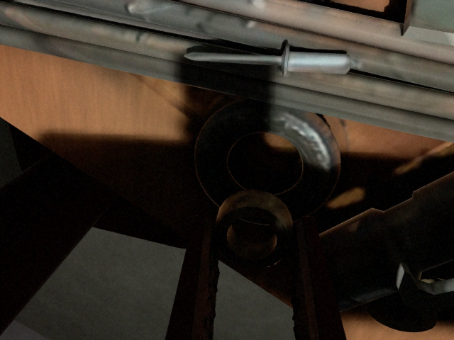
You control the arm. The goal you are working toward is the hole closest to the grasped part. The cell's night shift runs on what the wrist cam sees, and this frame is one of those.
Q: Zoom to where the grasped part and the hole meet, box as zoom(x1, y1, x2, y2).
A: zoom(170, 80, 380, 290)
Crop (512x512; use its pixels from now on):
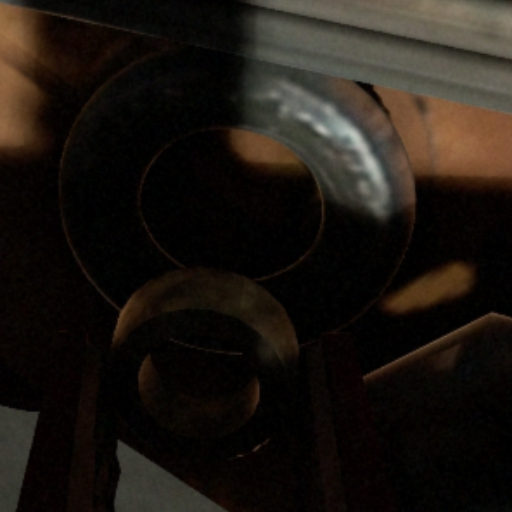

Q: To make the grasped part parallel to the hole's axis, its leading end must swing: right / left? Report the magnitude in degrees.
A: right, 0.7°

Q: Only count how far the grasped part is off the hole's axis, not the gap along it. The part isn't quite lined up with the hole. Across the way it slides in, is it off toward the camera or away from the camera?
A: away

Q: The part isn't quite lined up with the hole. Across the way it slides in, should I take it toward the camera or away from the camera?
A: toward

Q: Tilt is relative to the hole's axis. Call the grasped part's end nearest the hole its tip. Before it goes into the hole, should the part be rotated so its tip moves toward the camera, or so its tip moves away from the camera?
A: It should be rotated so its tip moves toward the camera.

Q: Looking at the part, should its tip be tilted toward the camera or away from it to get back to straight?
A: toward
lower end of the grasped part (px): [204, 350]
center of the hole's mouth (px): [225, 226]
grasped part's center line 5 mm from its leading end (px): [200, 372]
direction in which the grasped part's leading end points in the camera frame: [0.17, -0.36, 0.92]
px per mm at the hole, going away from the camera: 6.0
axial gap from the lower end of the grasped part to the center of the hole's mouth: 20 mm
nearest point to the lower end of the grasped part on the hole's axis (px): [207, 313]
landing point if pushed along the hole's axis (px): [222, 260]
